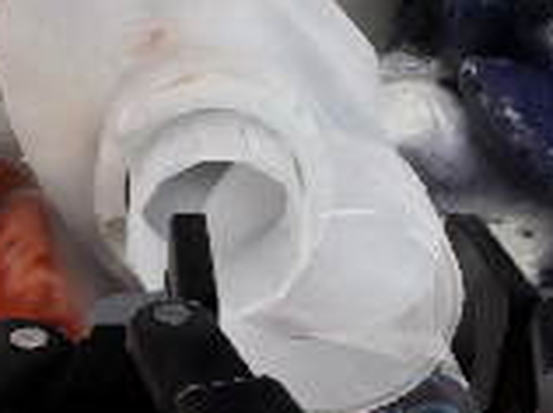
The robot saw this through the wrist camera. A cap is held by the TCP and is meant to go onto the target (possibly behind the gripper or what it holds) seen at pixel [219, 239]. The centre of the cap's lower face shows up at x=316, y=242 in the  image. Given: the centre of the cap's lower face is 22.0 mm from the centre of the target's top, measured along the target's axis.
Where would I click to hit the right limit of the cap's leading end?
x=434, y=216

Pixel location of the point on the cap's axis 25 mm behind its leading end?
x=338, y=318

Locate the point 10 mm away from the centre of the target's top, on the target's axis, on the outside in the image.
x=222, y=259

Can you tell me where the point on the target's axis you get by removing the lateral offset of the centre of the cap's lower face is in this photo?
x=224, y=286

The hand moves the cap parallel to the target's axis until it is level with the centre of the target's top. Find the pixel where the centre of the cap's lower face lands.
x=301, y=199

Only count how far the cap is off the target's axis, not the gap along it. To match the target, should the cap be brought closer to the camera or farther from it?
Farther

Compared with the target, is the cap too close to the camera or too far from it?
Too close

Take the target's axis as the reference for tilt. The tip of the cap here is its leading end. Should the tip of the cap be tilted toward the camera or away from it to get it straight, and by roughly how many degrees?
Away from the camera, 5.8°

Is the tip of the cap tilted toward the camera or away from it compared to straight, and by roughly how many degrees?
Toward the camera, 5.8°
